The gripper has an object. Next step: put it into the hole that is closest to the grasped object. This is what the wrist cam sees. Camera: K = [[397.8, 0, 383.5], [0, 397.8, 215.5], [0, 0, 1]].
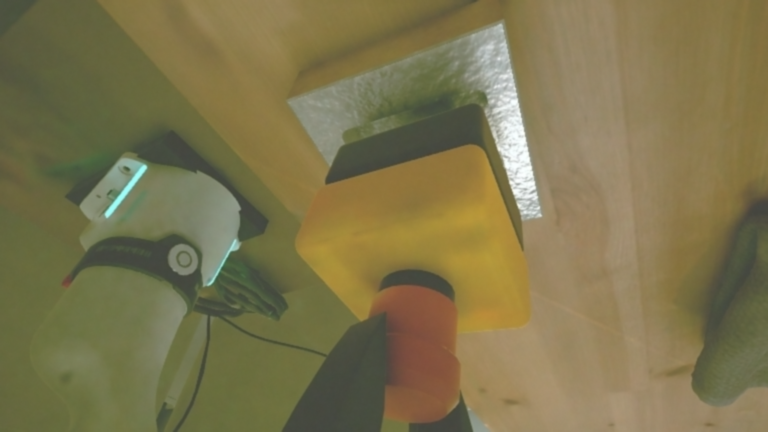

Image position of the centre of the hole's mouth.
[431, 168]
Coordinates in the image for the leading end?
[432, 181]
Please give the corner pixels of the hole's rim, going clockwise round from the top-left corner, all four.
[338, 132], [484, 85], [514, 200], [393, 226]
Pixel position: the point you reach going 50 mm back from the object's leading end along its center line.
[419, 258]
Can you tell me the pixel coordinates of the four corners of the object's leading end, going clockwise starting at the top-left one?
[338, 144], [480, 98], [521, 217], [399, 240]
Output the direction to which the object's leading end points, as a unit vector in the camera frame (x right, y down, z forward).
[0.19, -0.69, 0.69]
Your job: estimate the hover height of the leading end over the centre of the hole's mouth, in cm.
2.42 cm
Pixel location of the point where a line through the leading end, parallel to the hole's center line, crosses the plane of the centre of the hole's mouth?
[432, 152]
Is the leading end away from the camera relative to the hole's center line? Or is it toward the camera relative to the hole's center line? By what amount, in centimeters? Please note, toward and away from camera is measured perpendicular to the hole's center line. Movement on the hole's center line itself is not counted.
toward, 1.13 cm
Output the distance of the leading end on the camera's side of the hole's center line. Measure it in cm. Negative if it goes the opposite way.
1.13
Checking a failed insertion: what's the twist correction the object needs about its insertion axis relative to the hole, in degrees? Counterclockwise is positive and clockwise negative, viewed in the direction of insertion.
-4°
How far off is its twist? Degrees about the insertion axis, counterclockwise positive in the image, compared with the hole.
+4
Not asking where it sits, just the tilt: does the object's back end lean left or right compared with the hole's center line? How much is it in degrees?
left, 6 degrees
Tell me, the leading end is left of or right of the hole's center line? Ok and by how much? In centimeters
right, 0.08 cm
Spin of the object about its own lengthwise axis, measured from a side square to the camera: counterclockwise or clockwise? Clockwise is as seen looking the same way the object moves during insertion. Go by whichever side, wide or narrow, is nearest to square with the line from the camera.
counterclockwise
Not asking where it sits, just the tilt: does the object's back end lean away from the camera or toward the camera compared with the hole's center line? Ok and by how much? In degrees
toward, 2 degrees
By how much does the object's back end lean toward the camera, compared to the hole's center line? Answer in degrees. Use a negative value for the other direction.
2
